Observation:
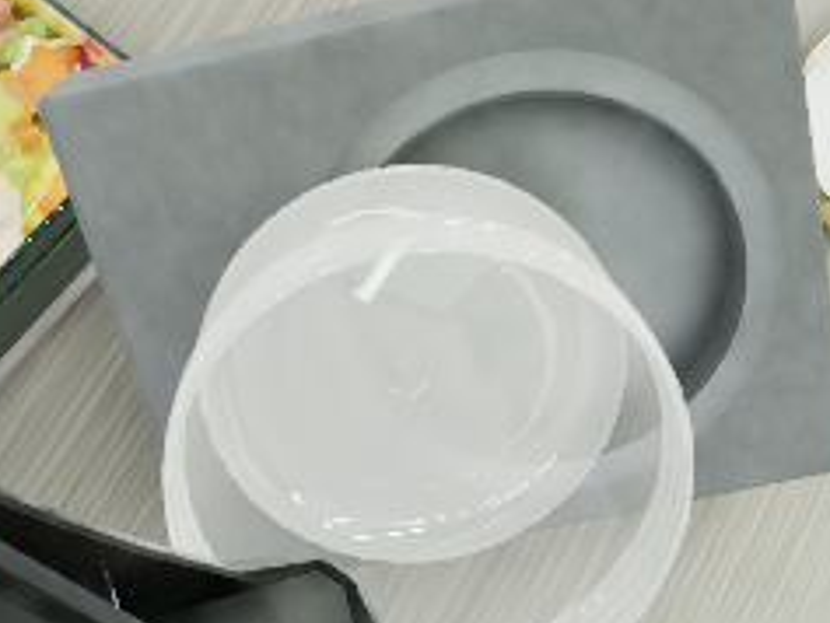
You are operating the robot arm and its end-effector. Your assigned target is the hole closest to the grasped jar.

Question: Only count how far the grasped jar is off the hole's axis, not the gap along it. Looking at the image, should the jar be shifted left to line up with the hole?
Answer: No
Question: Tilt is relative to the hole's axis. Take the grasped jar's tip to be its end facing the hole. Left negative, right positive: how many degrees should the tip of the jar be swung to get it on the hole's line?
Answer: 4.0°
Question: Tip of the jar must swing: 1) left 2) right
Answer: 2
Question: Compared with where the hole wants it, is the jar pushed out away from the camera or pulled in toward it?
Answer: Pushed out
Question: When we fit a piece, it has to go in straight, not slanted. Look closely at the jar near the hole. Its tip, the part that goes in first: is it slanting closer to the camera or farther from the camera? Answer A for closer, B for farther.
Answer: B
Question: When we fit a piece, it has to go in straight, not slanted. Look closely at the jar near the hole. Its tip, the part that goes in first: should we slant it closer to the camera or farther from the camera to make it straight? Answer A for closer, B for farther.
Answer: A
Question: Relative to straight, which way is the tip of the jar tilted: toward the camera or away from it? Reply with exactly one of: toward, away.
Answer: away
